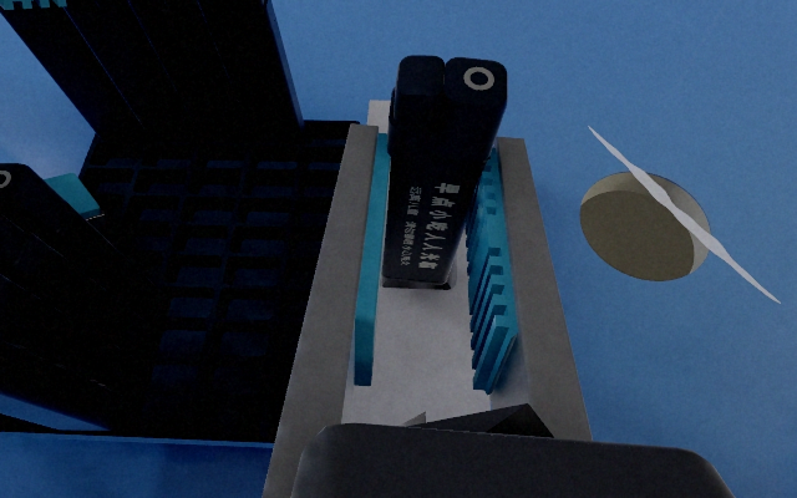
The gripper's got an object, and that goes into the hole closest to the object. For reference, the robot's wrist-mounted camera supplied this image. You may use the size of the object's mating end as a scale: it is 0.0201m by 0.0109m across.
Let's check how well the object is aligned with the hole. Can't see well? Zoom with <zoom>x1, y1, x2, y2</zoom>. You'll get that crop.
<zoom>240, 40, 510, 310</zoom>
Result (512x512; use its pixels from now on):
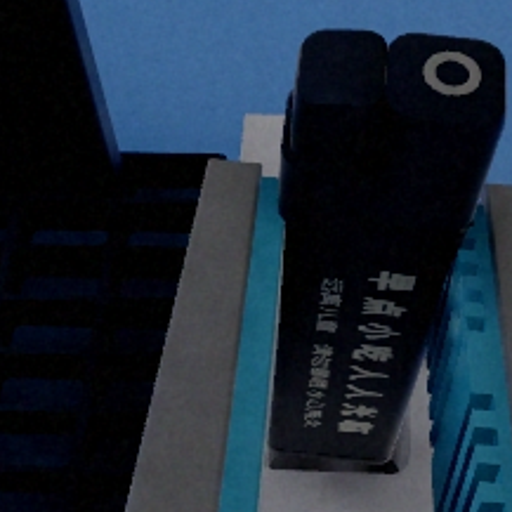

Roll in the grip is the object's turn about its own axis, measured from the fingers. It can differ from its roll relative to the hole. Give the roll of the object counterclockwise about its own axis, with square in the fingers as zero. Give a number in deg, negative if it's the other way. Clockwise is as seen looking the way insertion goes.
-1
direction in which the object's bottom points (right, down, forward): [-0.05, 0.44, 0.89]
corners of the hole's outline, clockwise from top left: (262, 385), (410, 389), (410, 474), (256, 469)

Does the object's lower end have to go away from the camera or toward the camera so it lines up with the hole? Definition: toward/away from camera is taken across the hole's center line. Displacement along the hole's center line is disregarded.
away

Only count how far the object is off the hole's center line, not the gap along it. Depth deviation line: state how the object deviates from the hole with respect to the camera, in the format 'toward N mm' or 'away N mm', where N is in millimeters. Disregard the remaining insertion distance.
toward 2 mm
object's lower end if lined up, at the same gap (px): (334, 419)

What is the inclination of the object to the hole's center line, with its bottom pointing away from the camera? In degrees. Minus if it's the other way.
1

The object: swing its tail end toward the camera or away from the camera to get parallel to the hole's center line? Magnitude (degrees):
away, 1 degree
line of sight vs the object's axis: 25 degrees
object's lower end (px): (329, 430)
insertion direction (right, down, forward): [0.02, 0.47, 0.88]

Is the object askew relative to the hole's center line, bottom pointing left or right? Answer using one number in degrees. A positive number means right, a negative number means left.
-4

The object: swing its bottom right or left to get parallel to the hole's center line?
right
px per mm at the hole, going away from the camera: 5.5

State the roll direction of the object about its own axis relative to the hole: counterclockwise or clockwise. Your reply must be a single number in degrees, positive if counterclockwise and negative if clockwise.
-2

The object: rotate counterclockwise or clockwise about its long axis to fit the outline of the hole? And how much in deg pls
counterclockwise, 2 degrees

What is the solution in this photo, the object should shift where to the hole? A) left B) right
B

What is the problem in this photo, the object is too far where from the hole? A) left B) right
A
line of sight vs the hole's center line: 26 degrees
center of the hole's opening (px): (334, 428)
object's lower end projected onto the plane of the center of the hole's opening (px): (329, 439)
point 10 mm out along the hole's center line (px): (335, 400)
